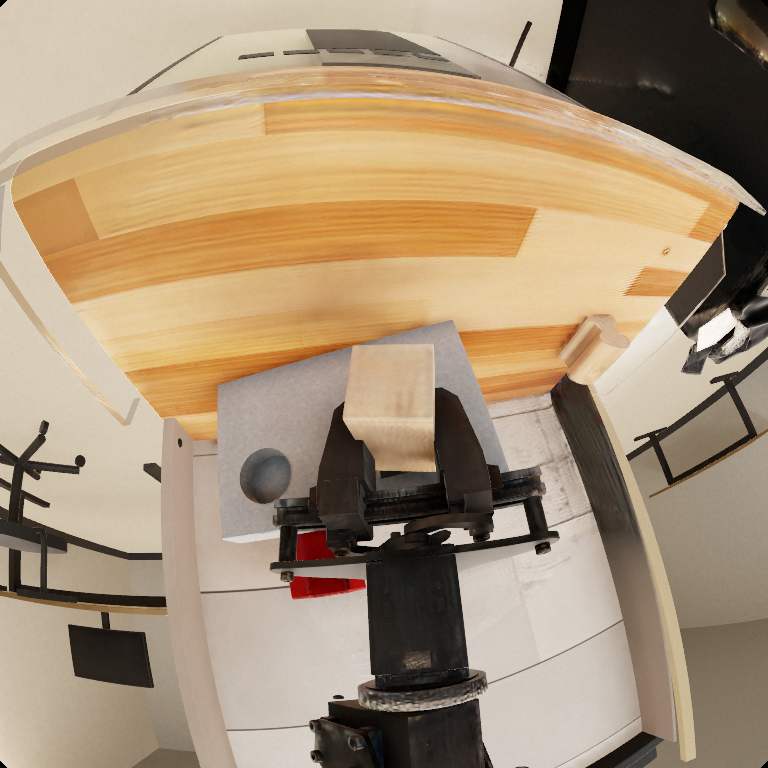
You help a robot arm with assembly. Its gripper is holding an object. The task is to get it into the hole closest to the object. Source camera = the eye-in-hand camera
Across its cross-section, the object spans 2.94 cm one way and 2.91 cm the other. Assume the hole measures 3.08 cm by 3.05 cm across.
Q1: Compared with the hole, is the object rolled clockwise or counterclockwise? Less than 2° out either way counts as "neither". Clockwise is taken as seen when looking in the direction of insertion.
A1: clockwise

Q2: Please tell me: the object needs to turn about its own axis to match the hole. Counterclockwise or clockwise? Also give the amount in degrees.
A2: counterclockwise, 16°

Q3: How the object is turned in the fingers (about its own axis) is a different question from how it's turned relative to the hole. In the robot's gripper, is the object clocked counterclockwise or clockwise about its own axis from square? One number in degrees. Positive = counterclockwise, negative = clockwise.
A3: -9

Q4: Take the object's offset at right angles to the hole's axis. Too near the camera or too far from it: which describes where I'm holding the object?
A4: Too near the camera.

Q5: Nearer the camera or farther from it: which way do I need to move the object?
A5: Farther from it.

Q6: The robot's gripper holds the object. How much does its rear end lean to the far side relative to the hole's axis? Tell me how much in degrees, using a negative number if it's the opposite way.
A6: 0

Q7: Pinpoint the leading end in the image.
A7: [406, 442]

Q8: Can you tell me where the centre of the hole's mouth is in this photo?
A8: [402, 442]

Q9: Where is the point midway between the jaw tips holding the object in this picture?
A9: [398, 409]

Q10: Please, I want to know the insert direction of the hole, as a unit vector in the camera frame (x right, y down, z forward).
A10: [0.16, 0.47, 0.87]

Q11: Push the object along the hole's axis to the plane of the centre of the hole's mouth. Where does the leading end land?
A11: [406, 444]

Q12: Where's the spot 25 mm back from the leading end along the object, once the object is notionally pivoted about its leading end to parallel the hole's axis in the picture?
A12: [399, 422]
